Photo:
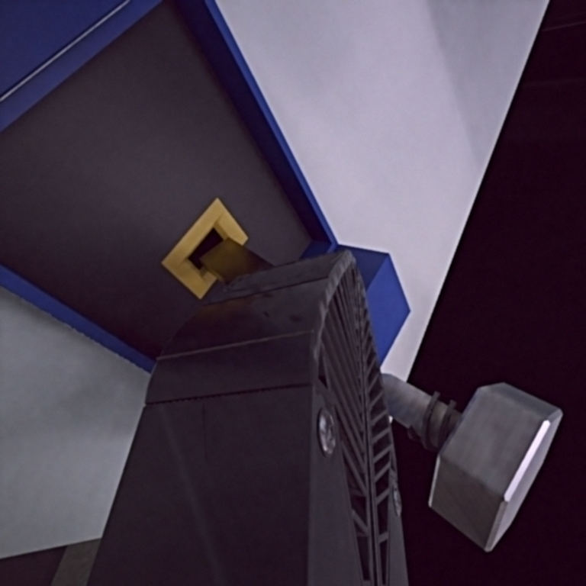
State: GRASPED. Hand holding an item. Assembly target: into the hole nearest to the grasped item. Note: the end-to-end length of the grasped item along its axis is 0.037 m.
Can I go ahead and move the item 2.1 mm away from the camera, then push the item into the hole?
Not yet. That move goes the wrong way. Swing the item's rear end 11° up in the image and 4° away from the camera, pivoting on its leading end. Turn it 9° counterclockwise, as seen from its rear end. Shift the item 2.1 mm towards the camera. Then push it straight in.
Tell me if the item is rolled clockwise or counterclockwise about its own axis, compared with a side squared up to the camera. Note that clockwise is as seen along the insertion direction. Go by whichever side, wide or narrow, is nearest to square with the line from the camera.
clockwise
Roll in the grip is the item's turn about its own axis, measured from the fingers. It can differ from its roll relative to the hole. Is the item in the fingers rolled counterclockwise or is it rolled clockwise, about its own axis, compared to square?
clockwise
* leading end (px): x=217, y=253
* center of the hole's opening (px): x=209, y=249
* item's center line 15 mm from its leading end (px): x=242, y=270
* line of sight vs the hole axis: 36°
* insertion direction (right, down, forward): [-0.73, -0.24, 0.64]
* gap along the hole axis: 1.4 mm
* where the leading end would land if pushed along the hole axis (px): x=214, y=252
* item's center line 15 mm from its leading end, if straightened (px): x=249, y=261
